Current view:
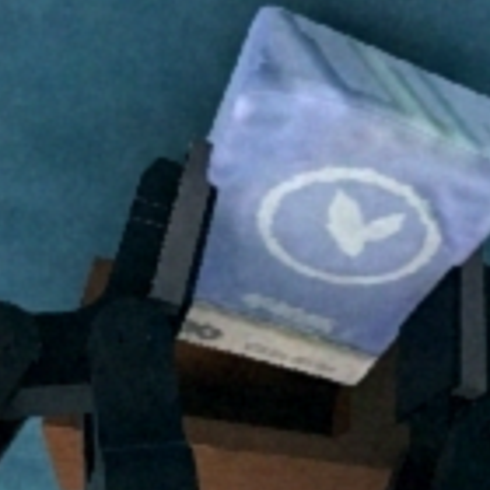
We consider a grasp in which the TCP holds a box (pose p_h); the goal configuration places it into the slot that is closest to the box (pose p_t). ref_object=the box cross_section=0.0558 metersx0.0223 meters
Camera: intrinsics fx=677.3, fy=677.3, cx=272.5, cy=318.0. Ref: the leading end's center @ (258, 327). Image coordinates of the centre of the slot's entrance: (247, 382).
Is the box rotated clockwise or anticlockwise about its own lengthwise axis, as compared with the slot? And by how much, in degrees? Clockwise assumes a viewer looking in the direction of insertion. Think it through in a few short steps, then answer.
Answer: Across its leading end, its midline runs from (154, 298) to (354, 355)
Matched to the slot, that would run from (154, 299) to (354, 354)
So it's rolled about 1° clockwise
Answer: clockwise, 1°
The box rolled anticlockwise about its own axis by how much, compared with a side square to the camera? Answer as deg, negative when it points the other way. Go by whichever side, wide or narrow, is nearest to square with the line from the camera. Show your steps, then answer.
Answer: Across its leading end, its midline runs from (154, 298) to (354, 355)
Square to the camera, that would run from (167, 273) to (348, 382)
So it's rolled about 19° anticlockwise
Answer: +19
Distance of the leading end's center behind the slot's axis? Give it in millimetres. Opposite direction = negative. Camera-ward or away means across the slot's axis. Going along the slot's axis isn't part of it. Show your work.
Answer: Leading end at (258, 327), slot at (247, 382)
Gap along the axis ≈ 26.7 mm
Pushed straight in, it lands at (247, 382)
Its miss has a component of 0.5 px away from the viewer
Scale that way ≈ 3.02 px/mm
Offset = 0.5 / 3.02 = 0.2 mm
Answer: +0.2
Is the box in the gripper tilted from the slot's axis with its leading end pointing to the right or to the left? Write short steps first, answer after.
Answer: Leading end at (258, 327)
50 mm back along its center line: (339, 191)
If it were straight, that would be at (286, 178)
The difference has a component of 54.6 px to the right
At about 5.13 px/mm, that's 54.6 / 5.13 = 10.6 mm
Its back end leans asin(10.6 / 50) = 12° that way, so its leading end points to the left
Answer: left
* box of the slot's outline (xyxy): [142, 332, 351, 437]
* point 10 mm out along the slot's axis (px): (251, 364)
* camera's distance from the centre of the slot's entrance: 19.3 cm
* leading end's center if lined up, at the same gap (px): (258, 328)
